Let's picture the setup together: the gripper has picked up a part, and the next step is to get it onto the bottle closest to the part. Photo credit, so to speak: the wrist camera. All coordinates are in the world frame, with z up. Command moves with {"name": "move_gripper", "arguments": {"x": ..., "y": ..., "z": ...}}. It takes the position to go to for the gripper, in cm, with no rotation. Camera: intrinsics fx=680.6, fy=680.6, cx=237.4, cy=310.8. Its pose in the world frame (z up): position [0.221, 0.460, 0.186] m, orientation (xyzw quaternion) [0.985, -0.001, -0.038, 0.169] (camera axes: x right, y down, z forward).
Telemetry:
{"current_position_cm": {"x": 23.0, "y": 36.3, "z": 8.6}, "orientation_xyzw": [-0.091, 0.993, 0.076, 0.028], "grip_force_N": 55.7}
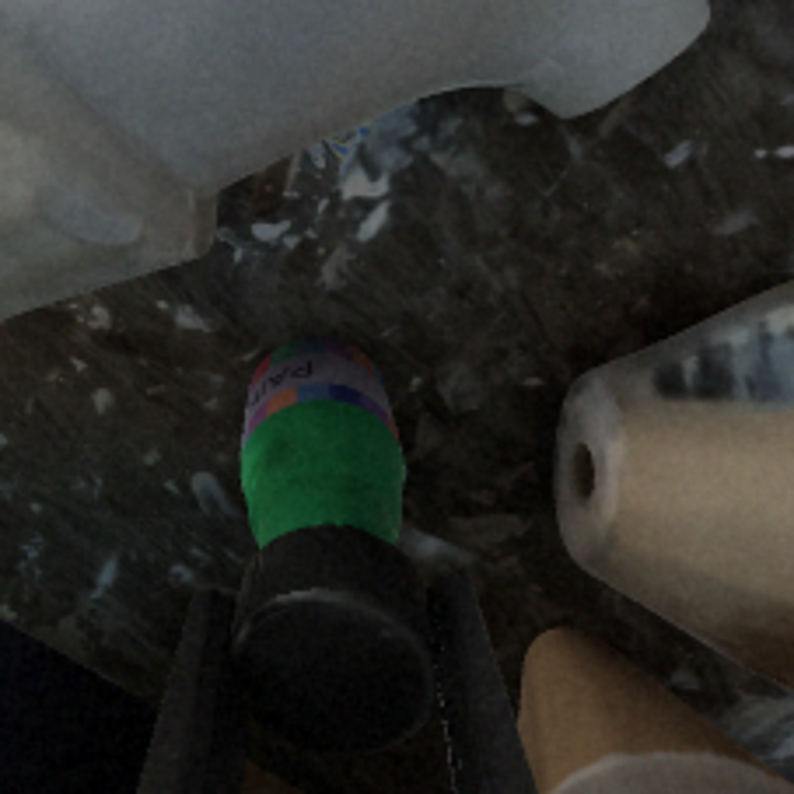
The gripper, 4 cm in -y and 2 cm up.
{"name": "move_gripper", "arguments": {"x": 23.0, "y": 32.3, "z": 10.6}}
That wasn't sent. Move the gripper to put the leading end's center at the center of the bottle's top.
{"name": "move_gripper", "arguments": {"x": 22.9, "y": 36.5, "z": 8.3}}
